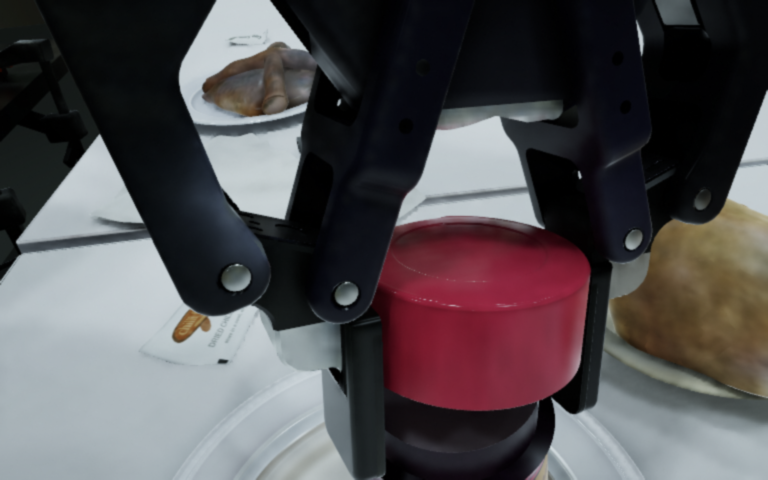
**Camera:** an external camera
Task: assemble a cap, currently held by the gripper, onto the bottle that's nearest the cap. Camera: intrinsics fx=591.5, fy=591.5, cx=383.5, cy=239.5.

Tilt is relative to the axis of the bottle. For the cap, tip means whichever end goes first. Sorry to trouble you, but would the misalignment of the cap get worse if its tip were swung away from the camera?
No
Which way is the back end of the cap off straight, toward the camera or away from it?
Away from the camera, by 14°.
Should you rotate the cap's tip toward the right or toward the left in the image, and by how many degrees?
Toward the right, 3°
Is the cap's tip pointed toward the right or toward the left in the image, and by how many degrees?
Toward the left, 3°
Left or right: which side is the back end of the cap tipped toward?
Right
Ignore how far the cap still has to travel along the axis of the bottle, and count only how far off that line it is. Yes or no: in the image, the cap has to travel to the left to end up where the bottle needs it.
Yes
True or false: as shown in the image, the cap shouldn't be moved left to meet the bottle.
False
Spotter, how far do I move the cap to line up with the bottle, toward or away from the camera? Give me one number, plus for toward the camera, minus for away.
-1 mm
